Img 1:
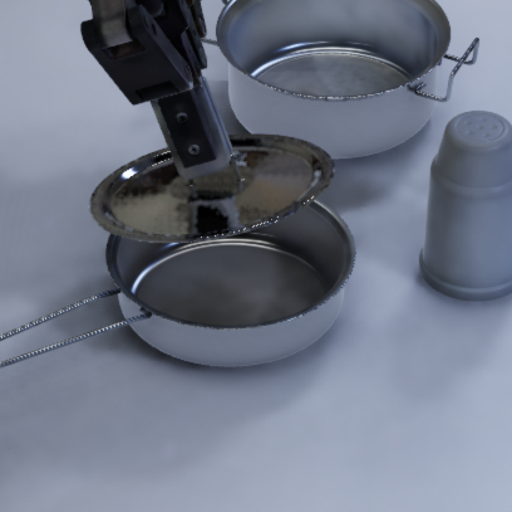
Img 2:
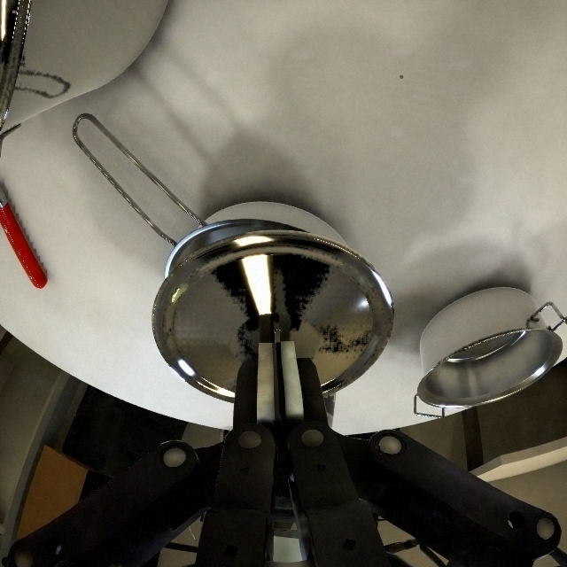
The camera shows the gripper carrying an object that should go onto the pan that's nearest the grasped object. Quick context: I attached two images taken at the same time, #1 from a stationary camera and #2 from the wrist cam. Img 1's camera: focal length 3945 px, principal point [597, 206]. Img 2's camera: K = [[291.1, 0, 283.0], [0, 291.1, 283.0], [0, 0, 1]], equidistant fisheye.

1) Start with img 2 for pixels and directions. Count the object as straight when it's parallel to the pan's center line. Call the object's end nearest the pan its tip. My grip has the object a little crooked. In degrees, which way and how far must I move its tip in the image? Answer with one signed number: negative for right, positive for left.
-10°
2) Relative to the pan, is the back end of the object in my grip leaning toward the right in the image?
Yes
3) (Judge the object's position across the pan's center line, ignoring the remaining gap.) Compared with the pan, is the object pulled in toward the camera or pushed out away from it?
Pulled in
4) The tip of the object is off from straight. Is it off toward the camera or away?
away
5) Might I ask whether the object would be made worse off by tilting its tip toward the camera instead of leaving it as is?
No
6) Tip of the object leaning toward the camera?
No
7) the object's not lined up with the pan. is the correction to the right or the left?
to the left
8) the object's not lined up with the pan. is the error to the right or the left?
to the right
